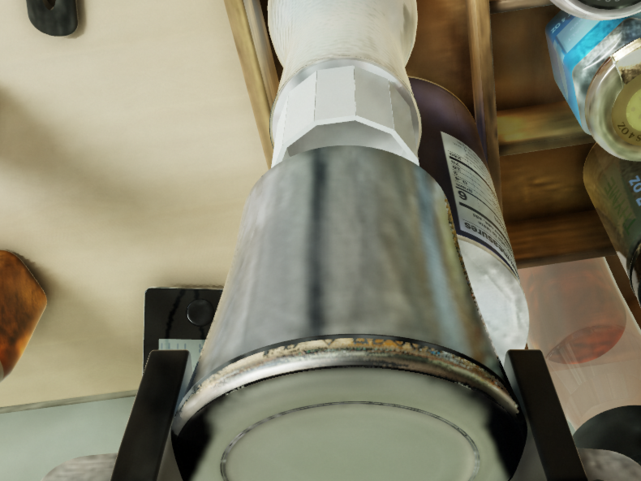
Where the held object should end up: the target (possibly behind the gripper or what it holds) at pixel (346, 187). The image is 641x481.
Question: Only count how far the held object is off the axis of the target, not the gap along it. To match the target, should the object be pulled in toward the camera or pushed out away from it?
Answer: Pushed out
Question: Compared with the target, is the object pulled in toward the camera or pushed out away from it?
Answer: Pulled in
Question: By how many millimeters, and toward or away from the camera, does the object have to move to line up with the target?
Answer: 11.1 mm away from the camera.
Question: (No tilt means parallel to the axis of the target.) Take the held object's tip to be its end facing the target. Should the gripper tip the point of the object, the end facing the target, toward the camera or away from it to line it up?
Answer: Away from it
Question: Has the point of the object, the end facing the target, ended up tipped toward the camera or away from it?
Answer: Toward the camera
